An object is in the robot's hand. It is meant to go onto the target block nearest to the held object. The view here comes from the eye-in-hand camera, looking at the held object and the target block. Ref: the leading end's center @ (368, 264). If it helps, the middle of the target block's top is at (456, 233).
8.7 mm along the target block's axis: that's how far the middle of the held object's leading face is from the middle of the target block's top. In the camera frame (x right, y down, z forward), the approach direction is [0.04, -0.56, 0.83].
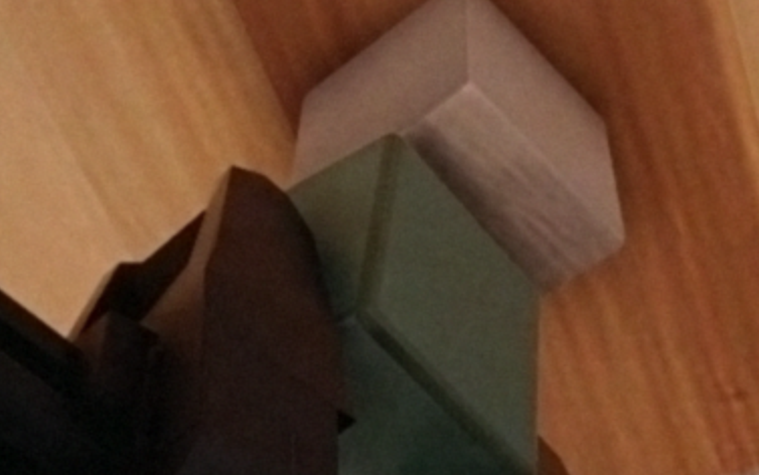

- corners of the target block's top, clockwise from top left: (281, 219), (469, 83), (630, 247), (443, 364)
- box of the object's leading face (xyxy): [191, 123, 545, 384]
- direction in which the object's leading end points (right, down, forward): [0.11, -0.62, 0.78]
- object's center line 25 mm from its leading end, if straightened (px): (358, 416)
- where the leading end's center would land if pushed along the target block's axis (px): (371, 219)

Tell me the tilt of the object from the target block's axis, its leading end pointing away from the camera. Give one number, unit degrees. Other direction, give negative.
-4.3

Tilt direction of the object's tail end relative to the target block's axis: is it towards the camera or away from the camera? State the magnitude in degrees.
away, 4.3°

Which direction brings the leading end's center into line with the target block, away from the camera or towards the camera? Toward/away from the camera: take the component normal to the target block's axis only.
away

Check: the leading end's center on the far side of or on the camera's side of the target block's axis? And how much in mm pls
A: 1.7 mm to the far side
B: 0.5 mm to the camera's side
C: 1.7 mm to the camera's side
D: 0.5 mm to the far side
C

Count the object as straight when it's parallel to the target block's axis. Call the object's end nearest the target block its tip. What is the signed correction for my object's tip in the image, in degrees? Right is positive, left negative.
-4.0°

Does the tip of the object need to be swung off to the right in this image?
No.

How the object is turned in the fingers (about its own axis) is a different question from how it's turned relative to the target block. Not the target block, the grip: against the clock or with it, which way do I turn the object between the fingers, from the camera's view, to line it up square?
against

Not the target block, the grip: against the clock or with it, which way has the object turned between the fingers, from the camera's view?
with

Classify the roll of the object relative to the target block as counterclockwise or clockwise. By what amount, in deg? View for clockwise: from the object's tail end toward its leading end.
clockwise, 4.7°

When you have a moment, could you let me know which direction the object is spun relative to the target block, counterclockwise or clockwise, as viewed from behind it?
Clockwise

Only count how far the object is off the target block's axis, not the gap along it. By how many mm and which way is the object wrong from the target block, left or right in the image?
10.3 mm left
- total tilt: 5.9°
